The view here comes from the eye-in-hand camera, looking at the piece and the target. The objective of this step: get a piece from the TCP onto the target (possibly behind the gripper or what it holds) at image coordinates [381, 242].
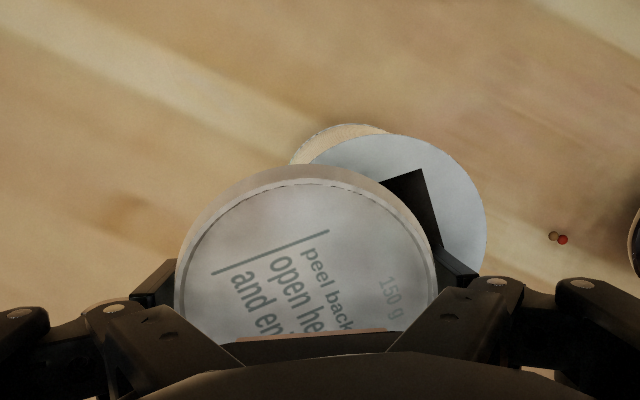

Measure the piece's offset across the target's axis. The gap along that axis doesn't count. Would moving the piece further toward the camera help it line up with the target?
Yes

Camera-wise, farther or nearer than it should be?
Farther

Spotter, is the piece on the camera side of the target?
No

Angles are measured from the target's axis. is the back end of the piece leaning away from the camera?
yes

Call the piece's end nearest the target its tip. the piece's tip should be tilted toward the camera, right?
no

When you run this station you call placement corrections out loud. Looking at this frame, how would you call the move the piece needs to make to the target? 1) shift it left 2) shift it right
2
